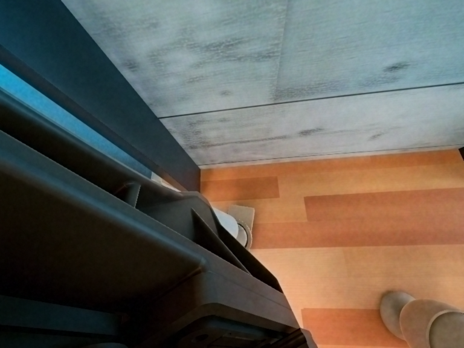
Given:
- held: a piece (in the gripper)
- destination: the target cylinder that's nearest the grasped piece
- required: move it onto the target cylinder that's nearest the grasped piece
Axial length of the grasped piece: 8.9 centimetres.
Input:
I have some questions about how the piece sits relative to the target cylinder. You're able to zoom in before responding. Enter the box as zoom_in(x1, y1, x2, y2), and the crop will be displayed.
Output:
zoom_in(180, 180, 280, 280)
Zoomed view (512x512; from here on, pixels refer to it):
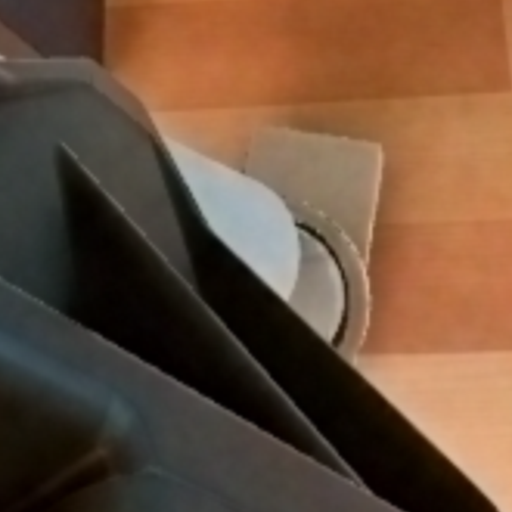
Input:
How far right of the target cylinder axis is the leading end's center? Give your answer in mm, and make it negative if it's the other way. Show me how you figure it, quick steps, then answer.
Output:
Leading end at (227, 258), target cylinder at (257, 298)
Gap along the axis ≈ 5.3 mm
Pushed straight on, it lands at (231, 258)
Its miss has a component of 25.6 px left
Scale that way ≈ 5.41 px/mm
Offset = 25.6 / 5.41 = 4.7 mm
=> -4.7
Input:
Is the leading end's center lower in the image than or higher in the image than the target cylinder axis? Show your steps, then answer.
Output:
Leading end at (227, 258), target cylinder at (257, 298)
Gap along the axis ≈ 5.3 mm
Pushed straight on, it lands at (231, 258)
Its miss has a component of 39.8 px up in the image
Scale that way ≈ 5.77 px/mm
Offset = 39.8 / 5.77 = 6.9 mm
=> Higher
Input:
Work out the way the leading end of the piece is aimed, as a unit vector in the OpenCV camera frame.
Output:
[0.43, 0.40, 0.81]
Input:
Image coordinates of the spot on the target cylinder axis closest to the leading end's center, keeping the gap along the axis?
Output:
(253, 299)
